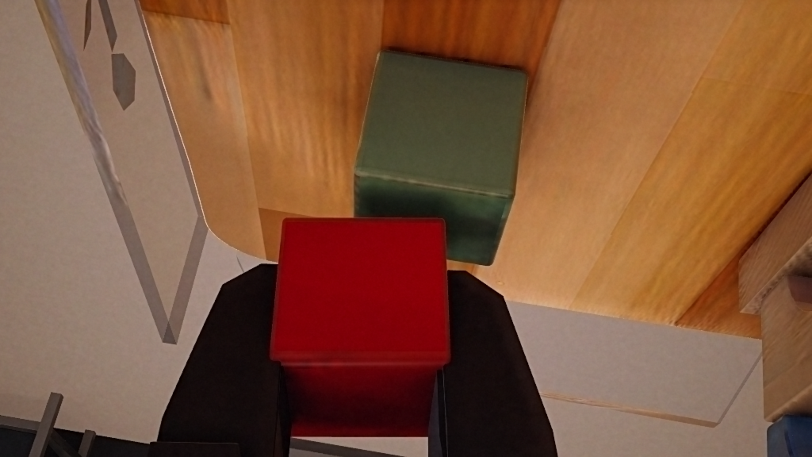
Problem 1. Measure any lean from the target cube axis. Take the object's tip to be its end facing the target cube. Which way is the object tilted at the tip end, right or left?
Left
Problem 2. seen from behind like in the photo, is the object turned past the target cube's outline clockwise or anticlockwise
anticlockwise
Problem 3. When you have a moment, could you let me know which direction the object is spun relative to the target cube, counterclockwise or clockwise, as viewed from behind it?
Counterclockwise
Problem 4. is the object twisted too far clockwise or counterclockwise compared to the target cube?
counterclockwise
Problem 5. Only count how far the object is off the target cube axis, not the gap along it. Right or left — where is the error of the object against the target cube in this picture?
Left
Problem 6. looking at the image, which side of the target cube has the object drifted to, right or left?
left
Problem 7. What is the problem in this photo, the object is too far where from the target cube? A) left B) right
A
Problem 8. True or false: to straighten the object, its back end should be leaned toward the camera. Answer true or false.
false
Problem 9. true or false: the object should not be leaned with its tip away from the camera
true
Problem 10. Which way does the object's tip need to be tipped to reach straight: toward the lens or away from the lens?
Toward the lens, by 9°.
